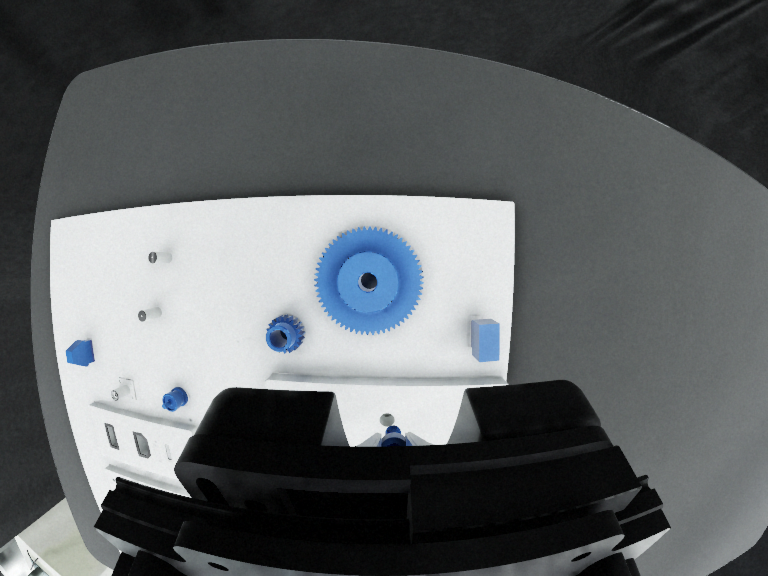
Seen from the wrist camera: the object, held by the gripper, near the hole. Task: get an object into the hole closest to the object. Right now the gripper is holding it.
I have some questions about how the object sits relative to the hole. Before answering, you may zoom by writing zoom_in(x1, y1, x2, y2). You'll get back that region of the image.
zoom_in(350, 380, 450, 480)
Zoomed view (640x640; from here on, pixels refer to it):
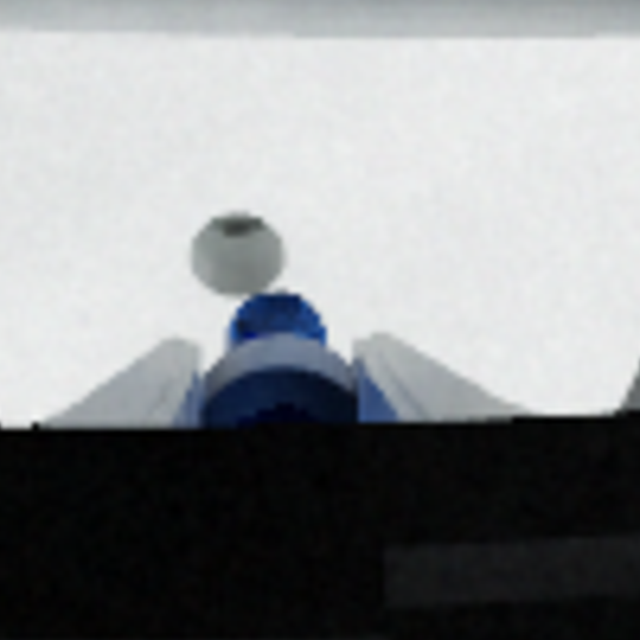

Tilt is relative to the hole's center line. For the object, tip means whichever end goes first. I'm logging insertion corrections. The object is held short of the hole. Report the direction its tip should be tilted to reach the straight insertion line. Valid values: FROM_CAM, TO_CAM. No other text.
TO_CAM

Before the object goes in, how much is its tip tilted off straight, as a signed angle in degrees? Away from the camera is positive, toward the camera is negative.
+11°

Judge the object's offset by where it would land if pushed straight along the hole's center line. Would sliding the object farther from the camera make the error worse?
No

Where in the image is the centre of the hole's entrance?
(237, 256)

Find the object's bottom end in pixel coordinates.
(275, 334)

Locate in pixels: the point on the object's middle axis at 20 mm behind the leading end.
(281, 412)

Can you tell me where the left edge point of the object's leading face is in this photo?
(224, 335)

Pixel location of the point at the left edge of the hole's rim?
(189, 257)

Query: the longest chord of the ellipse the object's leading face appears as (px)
102 px

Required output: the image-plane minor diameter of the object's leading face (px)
92 px

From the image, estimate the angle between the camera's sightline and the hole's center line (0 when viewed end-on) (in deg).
26°

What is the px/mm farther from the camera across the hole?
9.3

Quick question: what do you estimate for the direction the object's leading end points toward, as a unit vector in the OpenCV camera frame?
[0.01, 0.12, 0.99]

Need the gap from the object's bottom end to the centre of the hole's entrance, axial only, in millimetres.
27 mm

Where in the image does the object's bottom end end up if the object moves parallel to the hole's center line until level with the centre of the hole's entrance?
(270, 204)

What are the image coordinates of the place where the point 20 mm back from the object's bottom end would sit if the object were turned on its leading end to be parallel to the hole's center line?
(280, 456)
